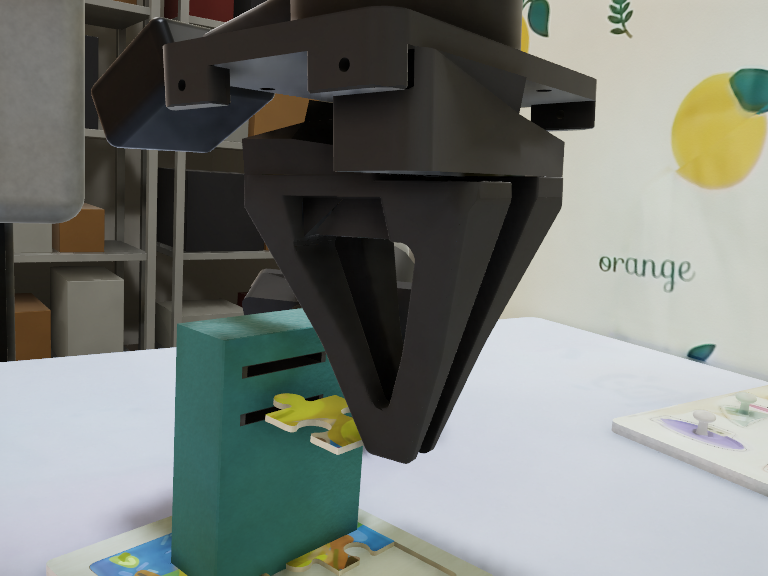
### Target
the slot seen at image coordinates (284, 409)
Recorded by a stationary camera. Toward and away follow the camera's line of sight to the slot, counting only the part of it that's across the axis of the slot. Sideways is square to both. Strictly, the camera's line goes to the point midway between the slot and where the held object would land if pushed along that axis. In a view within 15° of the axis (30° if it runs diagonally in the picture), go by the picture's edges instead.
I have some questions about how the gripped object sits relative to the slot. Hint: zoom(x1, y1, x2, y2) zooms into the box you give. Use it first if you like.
zoom(180, 310, 390, 520)
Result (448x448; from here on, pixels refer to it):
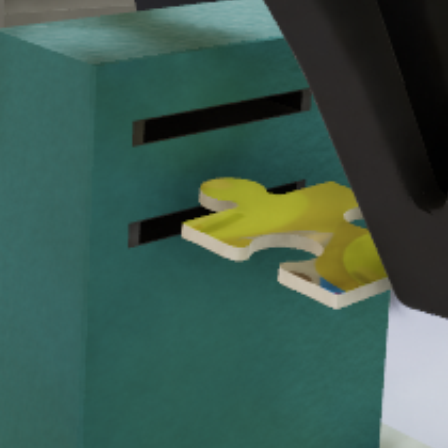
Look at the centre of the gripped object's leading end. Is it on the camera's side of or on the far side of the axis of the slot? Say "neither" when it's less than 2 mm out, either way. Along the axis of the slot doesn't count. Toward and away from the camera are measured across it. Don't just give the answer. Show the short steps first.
Leading end at (210, 186), slot at (221, 211)
Gap along the axis ≈ 3.8 mm
Pushed straight in, it lands at (194, 179)
Its miss has a component of 38.3 px towards the camera
Scale that way ≈ 4.81 px/mm
Offset = 38.3 / 4.81 = 8.0 mm
Answer: Camera's side
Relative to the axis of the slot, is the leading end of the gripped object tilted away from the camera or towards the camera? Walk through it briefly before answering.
Leading end at (210, 186)
30 mm back along its center line: (360, 250)
If it were straight, that would be at (353, 245)
The difference has a component of 8.4 px away from the camera
At about 4.82 px/mm, that's 8.4 / 4.82 = 1.7 mm
Its back end leans asin(1.7 / 30) = 3° that way, so its leading end points towards the camera
Answer: Towards
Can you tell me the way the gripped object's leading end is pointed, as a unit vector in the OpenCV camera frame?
[-0.77, -0.19, 0.61]
